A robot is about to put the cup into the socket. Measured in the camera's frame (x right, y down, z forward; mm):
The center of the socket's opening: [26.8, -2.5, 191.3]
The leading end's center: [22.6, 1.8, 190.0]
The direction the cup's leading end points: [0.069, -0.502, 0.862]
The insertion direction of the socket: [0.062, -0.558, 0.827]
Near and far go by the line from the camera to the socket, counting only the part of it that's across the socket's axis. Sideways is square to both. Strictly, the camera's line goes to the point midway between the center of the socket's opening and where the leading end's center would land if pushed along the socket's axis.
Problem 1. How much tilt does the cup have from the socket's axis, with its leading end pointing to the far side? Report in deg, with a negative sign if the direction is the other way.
4

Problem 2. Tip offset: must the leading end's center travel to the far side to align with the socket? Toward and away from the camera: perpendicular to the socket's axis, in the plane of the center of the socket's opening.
No

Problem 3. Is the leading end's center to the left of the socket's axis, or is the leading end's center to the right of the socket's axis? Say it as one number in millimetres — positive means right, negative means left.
-4.3
